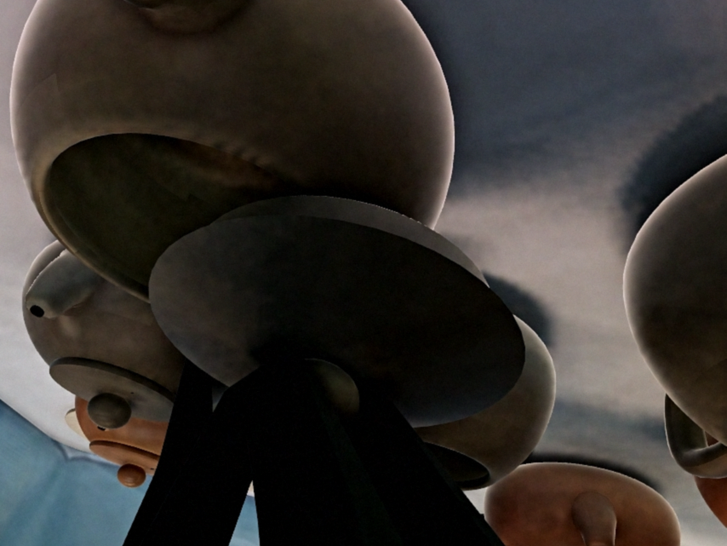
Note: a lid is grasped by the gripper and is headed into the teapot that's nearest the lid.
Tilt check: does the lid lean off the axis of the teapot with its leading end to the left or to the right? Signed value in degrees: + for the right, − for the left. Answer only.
0

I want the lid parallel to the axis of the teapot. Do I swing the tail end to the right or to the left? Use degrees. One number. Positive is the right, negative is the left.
0

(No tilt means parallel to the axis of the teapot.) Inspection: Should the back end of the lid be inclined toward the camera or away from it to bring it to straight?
The back end should be inclined 5° away from the camera.

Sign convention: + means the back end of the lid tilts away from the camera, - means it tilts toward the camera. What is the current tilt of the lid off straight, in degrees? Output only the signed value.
-5
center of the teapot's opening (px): (198, 250)
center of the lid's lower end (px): (335, 304)
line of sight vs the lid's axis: 56 deg
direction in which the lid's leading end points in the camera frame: [0.23, -0.79, 0.57]
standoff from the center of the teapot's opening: 3.7 mm
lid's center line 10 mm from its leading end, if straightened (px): (322, 357)
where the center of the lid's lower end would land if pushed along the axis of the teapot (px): (339, 285)
